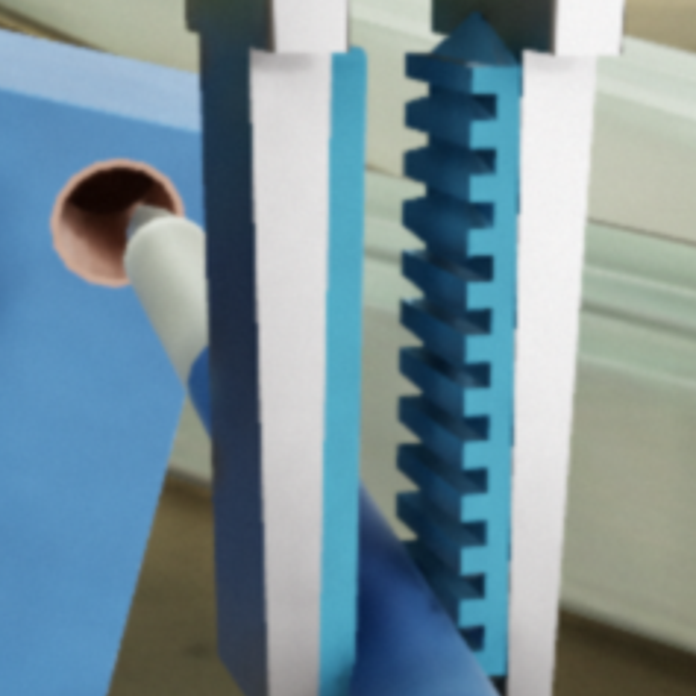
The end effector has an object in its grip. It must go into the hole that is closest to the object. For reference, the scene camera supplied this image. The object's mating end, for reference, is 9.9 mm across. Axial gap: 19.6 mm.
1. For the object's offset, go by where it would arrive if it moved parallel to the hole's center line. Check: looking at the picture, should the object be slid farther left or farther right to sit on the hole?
Farther left
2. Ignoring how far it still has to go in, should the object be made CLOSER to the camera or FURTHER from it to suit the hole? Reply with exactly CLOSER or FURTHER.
FURTHER
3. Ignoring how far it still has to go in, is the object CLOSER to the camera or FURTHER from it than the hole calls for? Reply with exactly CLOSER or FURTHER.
CLOSER
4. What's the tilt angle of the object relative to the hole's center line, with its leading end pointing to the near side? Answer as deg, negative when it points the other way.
5.4
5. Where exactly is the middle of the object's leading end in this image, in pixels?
[140, 209]
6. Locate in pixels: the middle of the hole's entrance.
[118, 223]
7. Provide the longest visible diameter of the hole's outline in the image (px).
119 px
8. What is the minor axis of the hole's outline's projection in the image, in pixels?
111 px
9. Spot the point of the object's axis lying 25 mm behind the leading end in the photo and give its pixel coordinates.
[182, 282]
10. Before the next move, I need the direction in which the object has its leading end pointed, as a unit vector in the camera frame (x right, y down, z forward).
[-0.34, -0.26, 0.90]
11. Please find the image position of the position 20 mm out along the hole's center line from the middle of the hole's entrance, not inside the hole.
[128, 267]
